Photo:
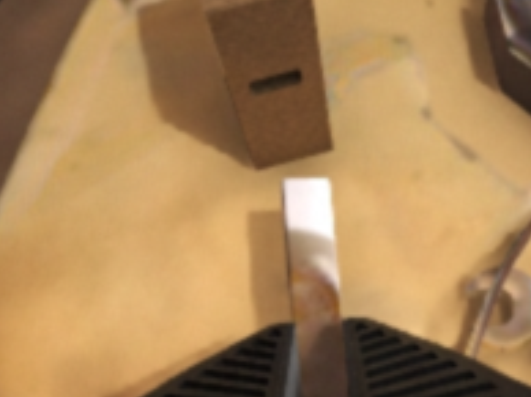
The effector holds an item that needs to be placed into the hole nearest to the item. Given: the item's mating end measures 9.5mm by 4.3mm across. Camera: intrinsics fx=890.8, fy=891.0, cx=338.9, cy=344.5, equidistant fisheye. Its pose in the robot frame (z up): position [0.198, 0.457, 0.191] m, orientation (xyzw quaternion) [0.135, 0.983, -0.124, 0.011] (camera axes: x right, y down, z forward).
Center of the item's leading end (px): [304, 182]
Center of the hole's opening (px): [276, 82]
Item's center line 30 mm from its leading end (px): [318, 328]
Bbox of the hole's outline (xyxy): [248, 68, 303, 96]
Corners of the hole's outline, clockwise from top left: [248, 82], [300, 68], [303, 82], [252, 96]
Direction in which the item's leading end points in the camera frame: [-0.09, -0.97, 0.24]
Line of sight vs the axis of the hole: 58°
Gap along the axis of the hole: 20.4 mm
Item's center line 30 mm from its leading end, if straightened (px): [345, 323]
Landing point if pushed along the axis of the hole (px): [280, 97]
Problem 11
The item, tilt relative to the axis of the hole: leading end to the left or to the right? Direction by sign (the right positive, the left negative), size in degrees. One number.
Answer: +10
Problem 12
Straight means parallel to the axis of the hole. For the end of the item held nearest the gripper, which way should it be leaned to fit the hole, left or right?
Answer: right
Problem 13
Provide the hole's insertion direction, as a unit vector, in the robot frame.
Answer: [0.00, -1.00, 0.00]
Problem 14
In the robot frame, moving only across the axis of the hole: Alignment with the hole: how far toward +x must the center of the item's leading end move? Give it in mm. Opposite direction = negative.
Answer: +0.2
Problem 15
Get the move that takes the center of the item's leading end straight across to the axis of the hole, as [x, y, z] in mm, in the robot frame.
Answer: [0.2, 0.0, 6.3]
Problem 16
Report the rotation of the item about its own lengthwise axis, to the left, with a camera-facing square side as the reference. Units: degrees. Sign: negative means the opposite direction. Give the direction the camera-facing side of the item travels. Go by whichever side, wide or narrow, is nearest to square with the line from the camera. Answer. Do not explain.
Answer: -7
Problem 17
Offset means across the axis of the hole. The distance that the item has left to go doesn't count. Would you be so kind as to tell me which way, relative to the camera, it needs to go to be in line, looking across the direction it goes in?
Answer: Toward the camera
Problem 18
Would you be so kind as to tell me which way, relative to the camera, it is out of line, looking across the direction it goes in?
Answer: Away from the camera
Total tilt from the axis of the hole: 10°
